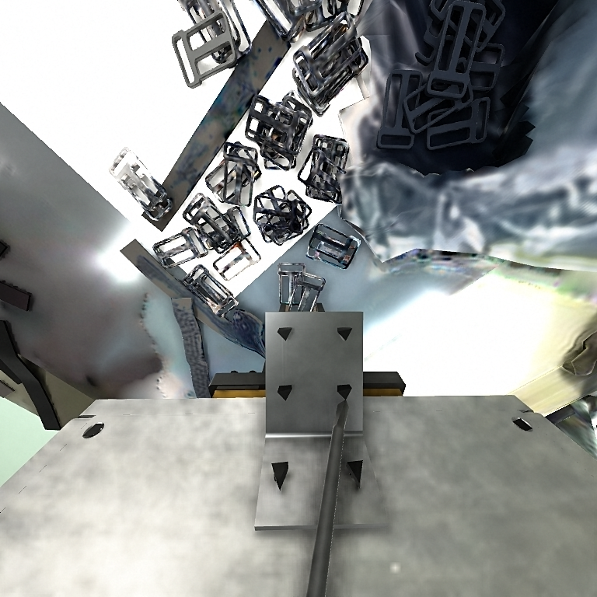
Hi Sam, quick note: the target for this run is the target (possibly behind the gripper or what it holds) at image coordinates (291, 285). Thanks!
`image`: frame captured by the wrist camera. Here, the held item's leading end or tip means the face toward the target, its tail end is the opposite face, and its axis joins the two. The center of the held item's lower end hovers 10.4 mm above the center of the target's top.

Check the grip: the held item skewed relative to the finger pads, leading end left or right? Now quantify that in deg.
Can't tell exactly from this view: probably between 8° left and 67° right. A closer look or another angle would help.
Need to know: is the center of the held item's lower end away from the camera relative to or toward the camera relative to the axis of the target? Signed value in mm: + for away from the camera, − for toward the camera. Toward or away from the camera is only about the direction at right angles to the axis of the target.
6.8
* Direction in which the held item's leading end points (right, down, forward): [-0.02, -0.36, 0.93]
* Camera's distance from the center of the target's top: 15.8 cm
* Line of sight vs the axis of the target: 15°
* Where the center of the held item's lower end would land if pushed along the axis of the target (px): (304, 292)
